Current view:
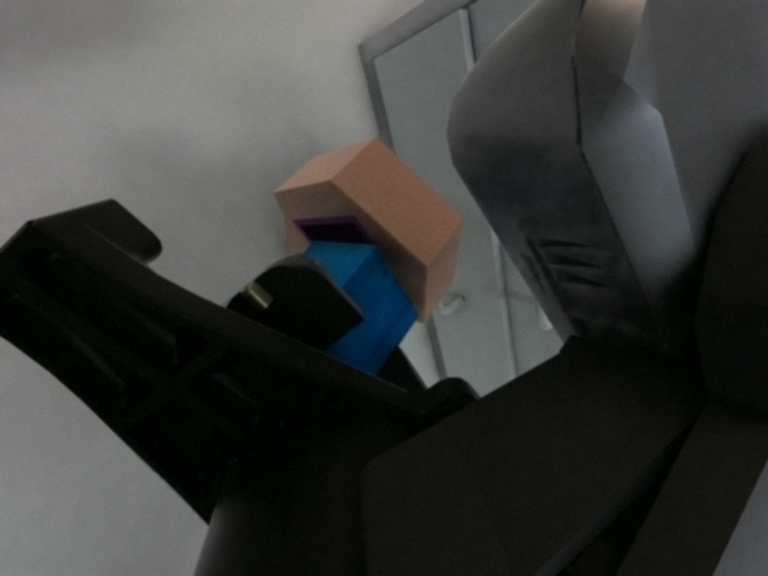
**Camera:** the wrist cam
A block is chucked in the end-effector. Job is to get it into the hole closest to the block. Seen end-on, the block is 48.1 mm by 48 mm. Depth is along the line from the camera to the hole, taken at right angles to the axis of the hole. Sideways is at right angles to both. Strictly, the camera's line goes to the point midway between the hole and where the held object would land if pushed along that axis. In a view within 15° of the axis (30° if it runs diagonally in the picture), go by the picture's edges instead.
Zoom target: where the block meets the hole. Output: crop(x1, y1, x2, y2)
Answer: crop(260, 120, 510, 370)
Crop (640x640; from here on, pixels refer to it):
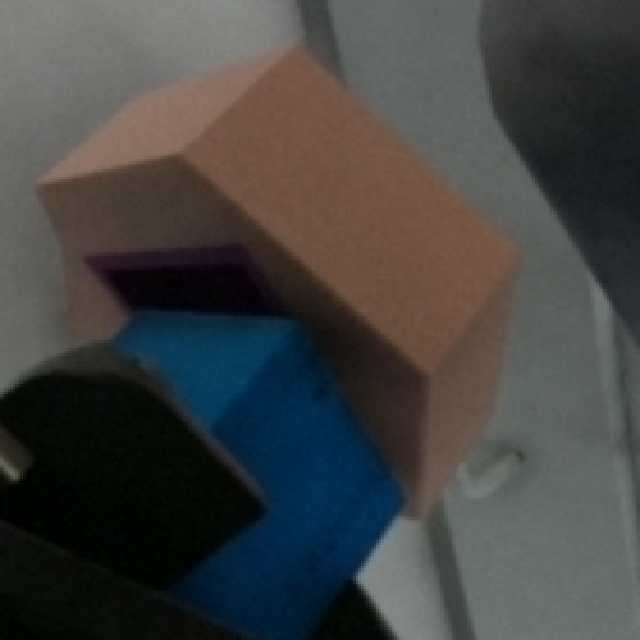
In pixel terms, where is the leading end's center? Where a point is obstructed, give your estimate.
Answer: [272, 402]
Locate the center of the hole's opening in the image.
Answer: [232, 361]
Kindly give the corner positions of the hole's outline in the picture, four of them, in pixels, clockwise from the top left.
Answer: [100, 270], [241, 263], [370, 456], [225, 429]
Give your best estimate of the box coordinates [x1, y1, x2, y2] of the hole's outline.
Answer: [100, 263, 370, 456]
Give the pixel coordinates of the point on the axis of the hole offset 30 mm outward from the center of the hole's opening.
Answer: [137, 468]
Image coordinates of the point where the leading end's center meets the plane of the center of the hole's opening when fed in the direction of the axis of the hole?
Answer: [281, 391]
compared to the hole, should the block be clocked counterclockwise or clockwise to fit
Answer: counterclockwise
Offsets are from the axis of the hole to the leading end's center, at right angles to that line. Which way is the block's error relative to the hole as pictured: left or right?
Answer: Right
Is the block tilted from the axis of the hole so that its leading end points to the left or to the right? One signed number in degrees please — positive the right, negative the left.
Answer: -1
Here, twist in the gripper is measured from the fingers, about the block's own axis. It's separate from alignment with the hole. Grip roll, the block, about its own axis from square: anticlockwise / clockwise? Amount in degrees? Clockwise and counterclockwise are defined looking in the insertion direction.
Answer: clockwise, 14°
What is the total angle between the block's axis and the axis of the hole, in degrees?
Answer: 1°
